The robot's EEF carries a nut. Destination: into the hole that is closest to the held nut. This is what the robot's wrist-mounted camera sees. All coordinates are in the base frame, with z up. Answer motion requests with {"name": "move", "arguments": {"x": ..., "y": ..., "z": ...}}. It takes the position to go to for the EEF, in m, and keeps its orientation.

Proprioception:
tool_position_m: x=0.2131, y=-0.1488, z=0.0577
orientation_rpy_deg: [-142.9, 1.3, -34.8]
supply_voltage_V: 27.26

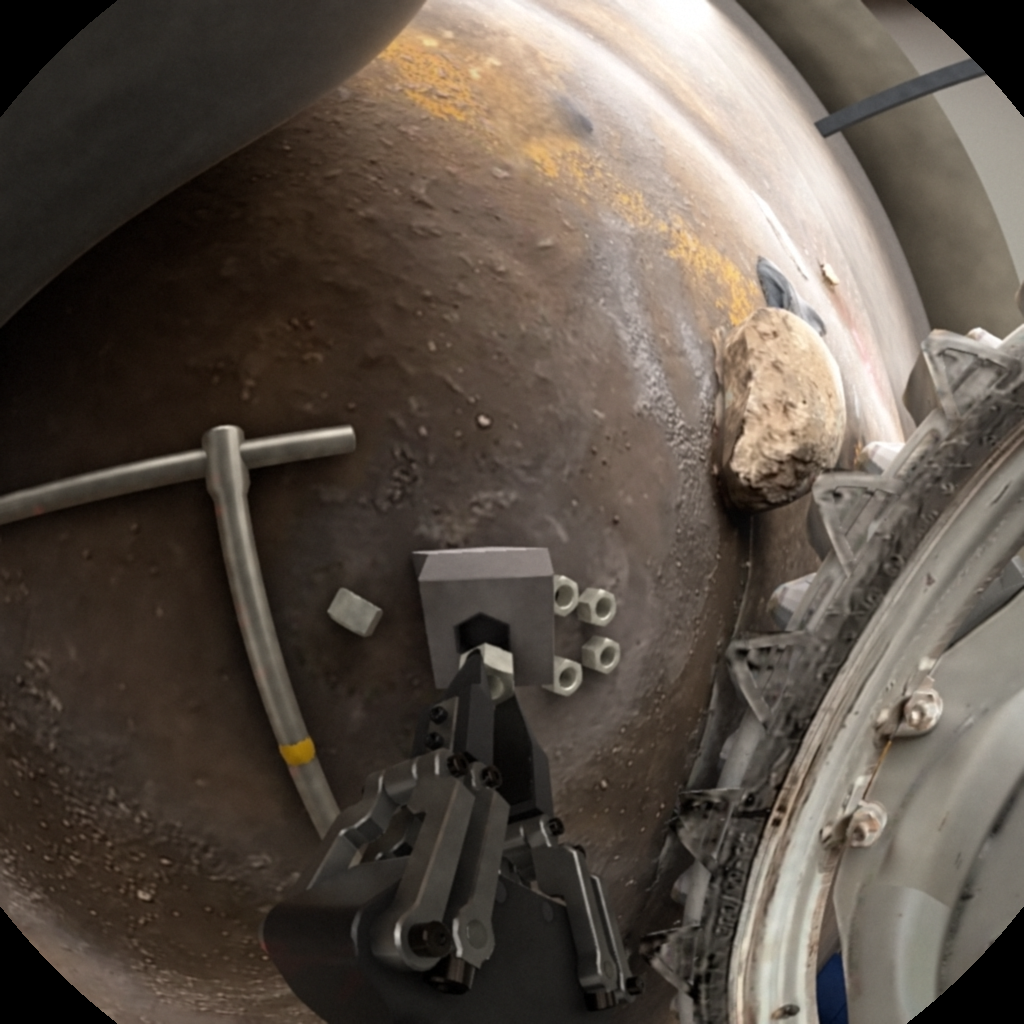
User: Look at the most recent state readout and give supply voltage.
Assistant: 27.26 V
